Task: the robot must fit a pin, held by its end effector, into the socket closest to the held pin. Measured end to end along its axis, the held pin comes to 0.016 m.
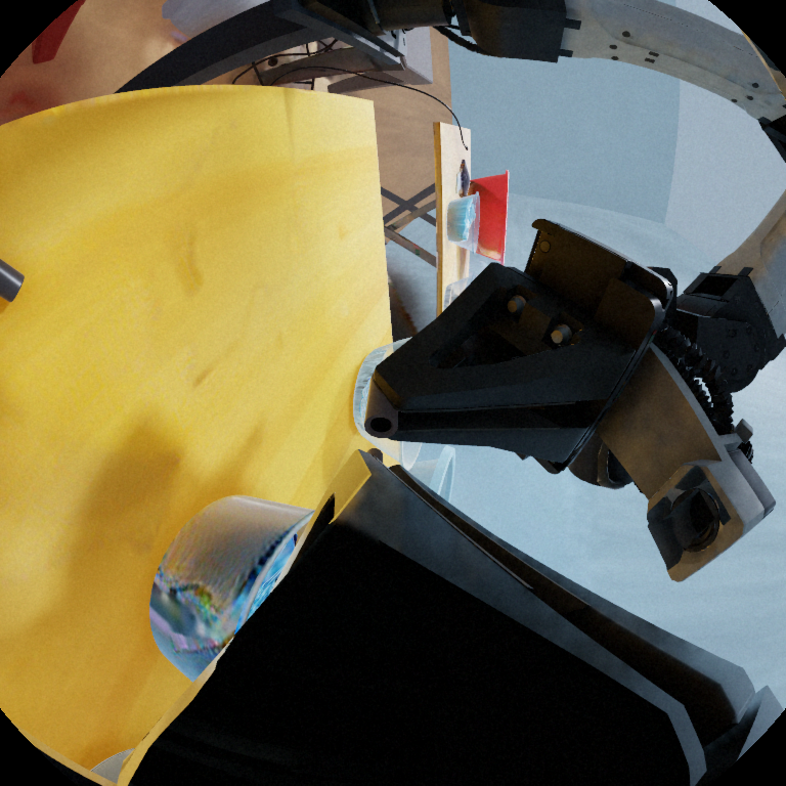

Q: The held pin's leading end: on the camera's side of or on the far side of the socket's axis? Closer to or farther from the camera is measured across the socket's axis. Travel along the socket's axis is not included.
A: Far side
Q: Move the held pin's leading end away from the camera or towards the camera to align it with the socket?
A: Towards
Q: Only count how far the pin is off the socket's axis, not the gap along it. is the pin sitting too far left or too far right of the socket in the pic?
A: too far left
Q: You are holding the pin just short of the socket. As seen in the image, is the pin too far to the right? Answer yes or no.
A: No
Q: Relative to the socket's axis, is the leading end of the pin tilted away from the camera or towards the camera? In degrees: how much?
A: 20.5° away
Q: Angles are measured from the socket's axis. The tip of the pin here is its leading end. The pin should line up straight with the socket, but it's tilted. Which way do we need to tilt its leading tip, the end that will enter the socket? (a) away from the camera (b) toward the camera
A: b
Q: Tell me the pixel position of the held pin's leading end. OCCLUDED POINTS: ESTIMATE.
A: (374, 455)
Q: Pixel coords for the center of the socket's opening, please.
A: (380, 426)
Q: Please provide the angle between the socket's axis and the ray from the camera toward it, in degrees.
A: 44.5
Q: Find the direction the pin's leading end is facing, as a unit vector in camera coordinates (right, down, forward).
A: [0.01, -0.31, 0.95]
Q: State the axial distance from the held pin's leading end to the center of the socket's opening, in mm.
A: 2.1
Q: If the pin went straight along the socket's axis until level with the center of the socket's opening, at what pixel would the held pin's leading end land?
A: (375, 449)
